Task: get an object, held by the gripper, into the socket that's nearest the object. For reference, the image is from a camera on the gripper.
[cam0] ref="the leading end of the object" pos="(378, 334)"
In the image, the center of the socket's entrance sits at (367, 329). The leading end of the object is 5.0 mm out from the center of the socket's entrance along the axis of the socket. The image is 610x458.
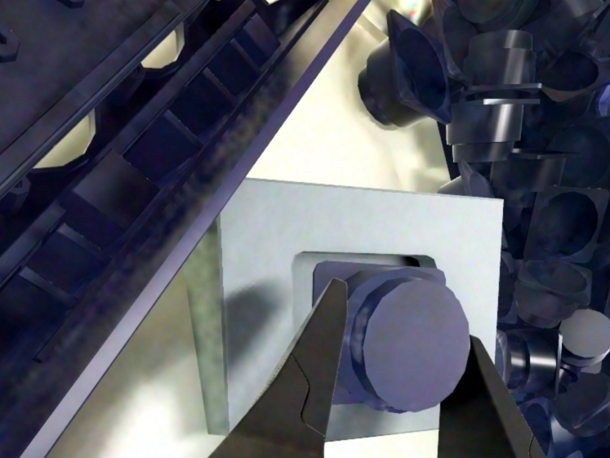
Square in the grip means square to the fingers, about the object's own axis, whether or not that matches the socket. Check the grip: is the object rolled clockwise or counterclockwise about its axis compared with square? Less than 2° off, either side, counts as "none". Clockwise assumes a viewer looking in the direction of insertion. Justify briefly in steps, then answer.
Across its leading end, its midline runs from (375, 400) to (381, 264)
Square in the fingers, that would run from (355, 398) to (402, 269)
So it's rolled about 19° counterclockwise
=> Counterclockwise
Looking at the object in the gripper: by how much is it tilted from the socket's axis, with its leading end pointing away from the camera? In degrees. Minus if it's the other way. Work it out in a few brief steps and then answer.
If it were straight, the object would be seen about 21° from end-on
It's seen about 22° from end-on
Its back end leans 22 - 21 = 1° away from the camera, so its leading end points towards the camera
=> -1
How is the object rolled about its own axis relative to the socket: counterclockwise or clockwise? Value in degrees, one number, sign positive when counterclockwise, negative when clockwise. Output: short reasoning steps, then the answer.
Across its leading end, its midline runs from (375, 400) to (381, 264)
Matched to the socket, that would run from (377, 400) to (379, 264)
So it's rolled about 2° clockwise
=> -2
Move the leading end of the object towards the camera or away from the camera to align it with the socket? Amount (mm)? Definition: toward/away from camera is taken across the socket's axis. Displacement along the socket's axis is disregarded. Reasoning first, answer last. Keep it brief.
Leading end at (378, 334), socket at (367, 329)
Gap along the axis ≈ 5.0 mm
Pushed straight in, it lands at (373, 332)
Its miss has a component of 6.2 px away from the camera
Scale that way ≈ 2.9 px/mm
Offset = 6.2 / 2.9 = 2.1 mm
=> 2.1 mm towards
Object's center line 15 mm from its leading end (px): (397, 340)
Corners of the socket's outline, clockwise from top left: (290, 250), (437, 255), (432, 396), (293, 408)
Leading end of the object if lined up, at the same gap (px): (372, 331)
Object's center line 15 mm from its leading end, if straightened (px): (396, 340)
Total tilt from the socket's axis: 1°
